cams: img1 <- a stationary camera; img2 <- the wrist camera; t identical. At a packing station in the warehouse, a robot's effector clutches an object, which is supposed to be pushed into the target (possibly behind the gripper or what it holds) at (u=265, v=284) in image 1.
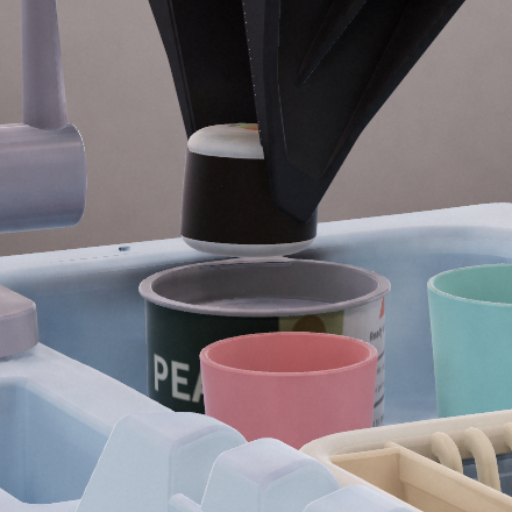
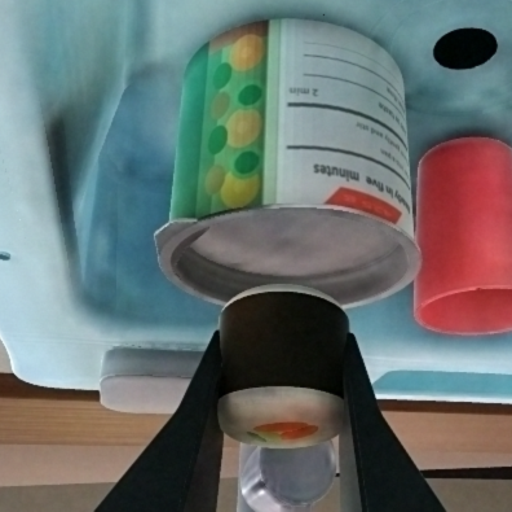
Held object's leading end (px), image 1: (247, 252)
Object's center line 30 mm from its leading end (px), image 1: (252, 138)
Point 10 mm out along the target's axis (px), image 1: (264, 247)
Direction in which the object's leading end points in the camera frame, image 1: [-0.05, 0.97, 0.22]
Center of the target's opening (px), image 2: (292, 267)
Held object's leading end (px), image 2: (284, 307)
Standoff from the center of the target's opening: 9 mm
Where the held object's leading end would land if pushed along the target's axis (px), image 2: (285, 274)
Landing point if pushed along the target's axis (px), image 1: (247, 285)

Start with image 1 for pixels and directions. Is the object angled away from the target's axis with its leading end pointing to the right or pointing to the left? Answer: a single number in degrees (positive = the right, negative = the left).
-3

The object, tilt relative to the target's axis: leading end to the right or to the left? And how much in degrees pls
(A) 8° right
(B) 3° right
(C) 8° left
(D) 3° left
D

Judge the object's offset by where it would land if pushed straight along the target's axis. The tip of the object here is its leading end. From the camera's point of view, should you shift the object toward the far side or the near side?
The far side

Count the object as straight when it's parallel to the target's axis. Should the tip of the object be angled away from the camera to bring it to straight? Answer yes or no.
yes
